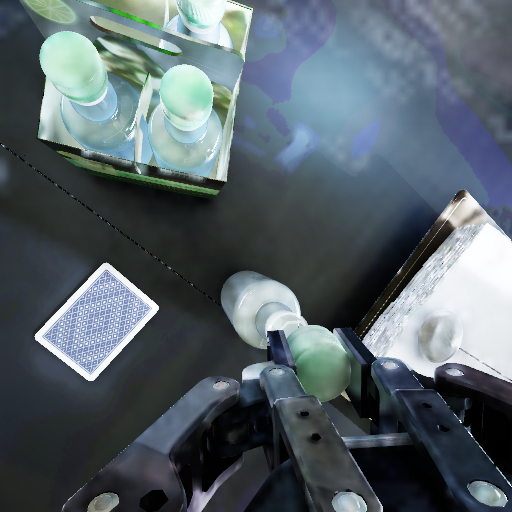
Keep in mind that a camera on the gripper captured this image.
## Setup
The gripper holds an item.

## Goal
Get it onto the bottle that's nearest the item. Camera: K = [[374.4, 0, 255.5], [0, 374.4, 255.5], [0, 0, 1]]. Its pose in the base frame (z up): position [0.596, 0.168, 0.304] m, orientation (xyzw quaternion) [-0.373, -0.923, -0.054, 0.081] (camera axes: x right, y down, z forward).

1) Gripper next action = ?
Tilt the item's tail end 7° right and 8° up in the image, pivoting on its leading end. Move the item 2.7 mm right and 3.0 mm down in the image. Then slide it straight on.
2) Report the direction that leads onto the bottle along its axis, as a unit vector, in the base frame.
[0.00, 0.00, -1.00]
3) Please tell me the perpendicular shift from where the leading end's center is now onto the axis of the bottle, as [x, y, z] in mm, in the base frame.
[0.1, 4.1, 0.0]
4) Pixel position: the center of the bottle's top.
(294, 339)
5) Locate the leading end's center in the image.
(310, 351)
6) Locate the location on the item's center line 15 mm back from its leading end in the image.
(318, 367)
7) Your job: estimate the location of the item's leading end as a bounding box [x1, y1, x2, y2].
[282, 324, 338, 378]
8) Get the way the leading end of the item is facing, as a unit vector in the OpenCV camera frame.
[-0.07, -0.18, 0.98]
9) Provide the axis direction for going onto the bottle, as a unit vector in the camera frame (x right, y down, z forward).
[-0.19, -0.04, 0.98]
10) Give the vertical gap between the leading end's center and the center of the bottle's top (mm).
32.8
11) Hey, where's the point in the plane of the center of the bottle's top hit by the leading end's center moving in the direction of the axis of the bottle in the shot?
(289, 333)
